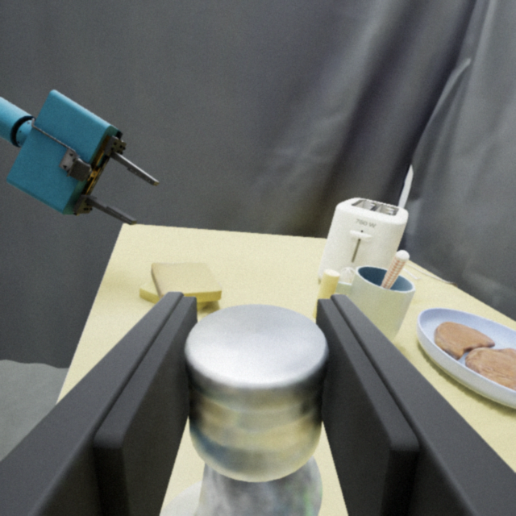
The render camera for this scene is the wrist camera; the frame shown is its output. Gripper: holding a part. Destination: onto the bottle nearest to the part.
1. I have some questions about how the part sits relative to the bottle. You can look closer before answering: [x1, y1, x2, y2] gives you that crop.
[120, 196, 440, 516]
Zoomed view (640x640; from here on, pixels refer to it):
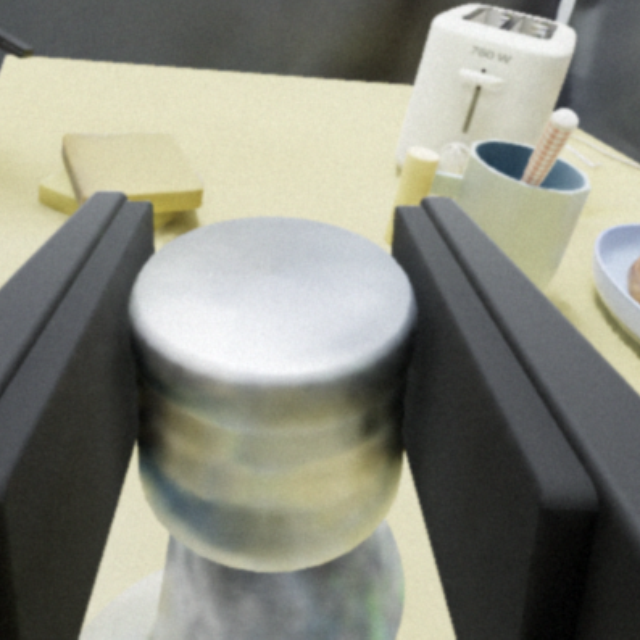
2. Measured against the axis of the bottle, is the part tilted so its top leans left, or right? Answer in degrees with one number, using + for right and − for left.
-10
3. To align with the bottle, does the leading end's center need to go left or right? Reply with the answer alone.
right
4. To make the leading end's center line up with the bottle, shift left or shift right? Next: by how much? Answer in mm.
right, 5 mm
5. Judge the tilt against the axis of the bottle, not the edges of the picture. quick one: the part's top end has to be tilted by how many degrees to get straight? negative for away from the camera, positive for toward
+2°
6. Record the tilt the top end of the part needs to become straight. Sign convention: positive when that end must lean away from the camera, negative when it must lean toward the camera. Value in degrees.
-2°
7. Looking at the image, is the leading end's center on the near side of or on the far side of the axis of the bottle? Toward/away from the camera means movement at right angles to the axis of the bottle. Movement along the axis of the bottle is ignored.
far side
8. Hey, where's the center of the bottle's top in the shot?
(287, 552)
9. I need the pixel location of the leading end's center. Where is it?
(270, 450)
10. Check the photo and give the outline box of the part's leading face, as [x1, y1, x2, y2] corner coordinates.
[138, 363, 400, 580]
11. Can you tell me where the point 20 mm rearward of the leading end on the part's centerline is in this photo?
(273, 295)
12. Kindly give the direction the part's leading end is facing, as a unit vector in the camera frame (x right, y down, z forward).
[-0.02, 0.95, 0.30]
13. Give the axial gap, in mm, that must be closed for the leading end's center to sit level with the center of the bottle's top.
11 mm
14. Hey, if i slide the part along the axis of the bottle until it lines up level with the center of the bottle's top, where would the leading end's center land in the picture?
(255, 516)
